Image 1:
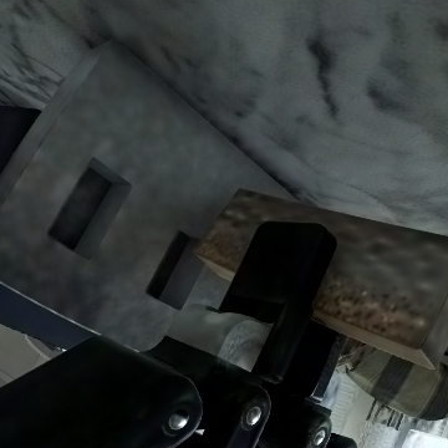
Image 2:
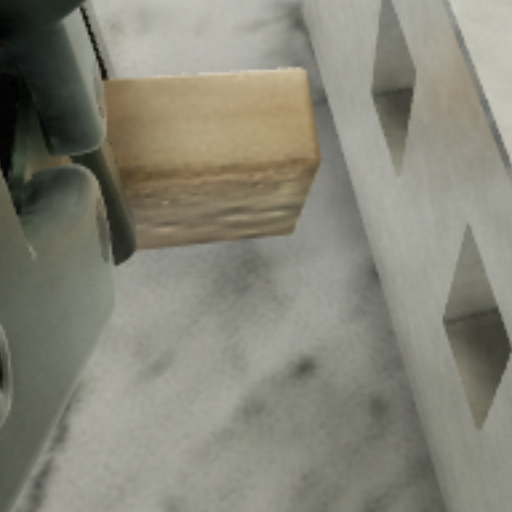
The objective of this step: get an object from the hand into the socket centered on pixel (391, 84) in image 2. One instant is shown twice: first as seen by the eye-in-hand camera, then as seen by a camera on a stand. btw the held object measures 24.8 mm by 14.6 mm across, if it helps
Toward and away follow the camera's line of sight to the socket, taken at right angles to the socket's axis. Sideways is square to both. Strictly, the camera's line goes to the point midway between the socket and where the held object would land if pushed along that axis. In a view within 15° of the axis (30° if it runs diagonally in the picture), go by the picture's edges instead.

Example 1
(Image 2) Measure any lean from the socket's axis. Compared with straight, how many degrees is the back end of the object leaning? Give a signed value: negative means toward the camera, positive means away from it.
-4°

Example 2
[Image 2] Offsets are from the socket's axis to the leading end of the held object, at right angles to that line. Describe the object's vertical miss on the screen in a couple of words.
Too far down

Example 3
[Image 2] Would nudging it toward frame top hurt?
No

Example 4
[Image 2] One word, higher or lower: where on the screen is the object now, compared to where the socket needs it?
lower

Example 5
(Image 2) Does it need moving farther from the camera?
No.

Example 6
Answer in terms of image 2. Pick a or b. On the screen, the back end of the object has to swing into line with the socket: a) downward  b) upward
a
